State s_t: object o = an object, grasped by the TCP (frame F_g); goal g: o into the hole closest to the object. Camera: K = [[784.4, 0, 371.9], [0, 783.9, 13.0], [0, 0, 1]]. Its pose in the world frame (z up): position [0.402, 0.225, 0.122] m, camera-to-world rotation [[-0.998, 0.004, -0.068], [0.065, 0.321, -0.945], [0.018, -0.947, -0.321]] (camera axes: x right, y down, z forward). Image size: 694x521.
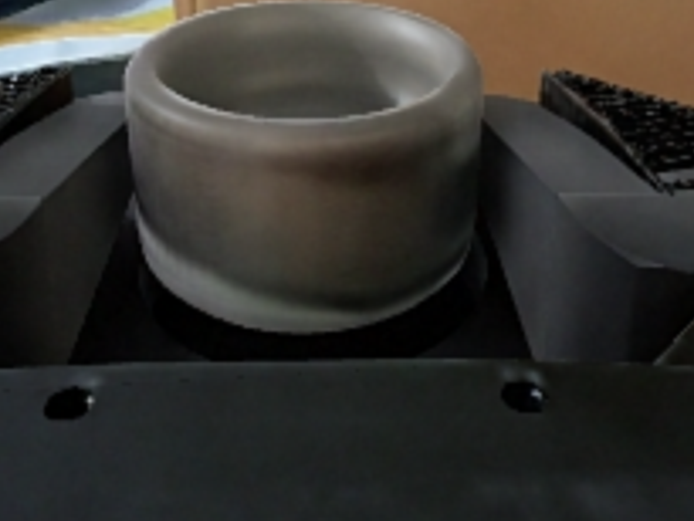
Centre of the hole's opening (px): [315, 249]
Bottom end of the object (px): [309, 227]
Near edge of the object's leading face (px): [309, 340]
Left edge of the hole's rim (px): [141, 255]
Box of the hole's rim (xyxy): [140, 164, 486, 378]
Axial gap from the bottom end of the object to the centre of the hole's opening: 1.5 mm
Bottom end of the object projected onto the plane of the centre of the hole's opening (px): [309, 234]
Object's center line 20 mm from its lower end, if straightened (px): [308, 133]
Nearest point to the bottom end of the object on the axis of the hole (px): [315, 242]
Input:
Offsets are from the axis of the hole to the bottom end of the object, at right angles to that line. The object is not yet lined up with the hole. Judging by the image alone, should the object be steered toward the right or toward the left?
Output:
Toward the right
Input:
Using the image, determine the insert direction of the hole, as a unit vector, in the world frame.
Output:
[0.00, 0.00, -1.00]
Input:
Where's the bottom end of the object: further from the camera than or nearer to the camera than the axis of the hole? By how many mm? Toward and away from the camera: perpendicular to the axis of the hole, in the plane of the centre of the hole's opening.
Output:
4.9 mm further
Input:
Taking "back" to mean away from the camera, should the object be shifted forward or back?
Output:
forward
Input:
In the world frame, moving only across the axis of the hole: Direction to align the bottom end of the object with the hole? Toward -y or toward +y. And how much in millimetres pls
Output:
4.9 mm +y
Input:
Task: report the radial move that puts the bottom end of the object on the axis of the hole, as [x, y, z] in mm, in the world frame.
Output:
[-1.1, 4.9, 0.0]
